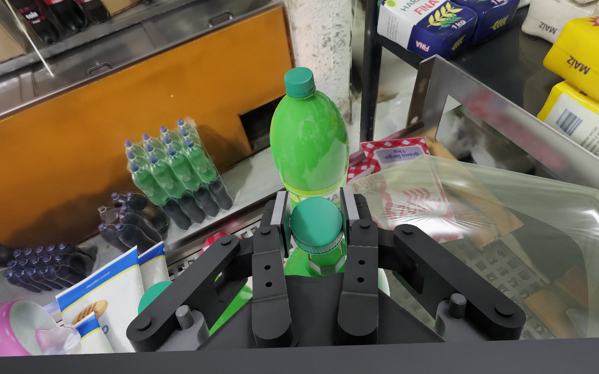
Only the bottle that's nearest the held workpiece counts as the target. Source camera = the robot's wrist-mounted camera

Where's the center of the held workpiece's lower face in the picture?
[317, 229]
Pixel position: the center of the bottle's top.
[325, 249]
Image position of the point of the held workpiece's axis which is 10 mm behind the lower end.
[316, 223]
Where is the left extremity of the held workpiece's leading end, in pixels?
[292, 233]
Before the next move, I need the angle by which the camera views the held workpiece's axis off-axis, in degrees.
19
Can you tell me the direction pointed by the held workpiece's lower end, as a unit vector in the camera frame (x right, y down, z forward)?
[0.11, 0.44, 0.89]
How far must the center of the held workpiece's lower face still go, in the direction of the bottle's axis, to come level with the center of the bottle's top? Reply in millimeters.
26.6 mm
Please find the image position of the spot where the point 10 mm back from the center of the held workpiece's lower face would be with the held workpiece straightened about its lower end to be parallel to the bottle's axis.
[316, 221]
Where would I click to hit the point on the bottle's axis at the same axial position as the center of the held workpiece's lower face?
[322, 231]
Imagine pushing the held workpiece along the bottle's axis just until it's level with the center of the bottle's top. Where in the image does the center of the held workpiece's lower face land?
[321, 248]
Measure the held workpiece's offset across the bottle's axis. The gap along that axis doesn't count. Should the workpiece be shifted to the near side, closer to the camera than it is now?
Yes
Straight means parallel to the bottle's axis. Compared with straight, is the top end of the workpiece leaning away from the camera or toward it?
Toward
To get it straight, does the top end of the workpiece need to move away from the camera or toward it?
Away
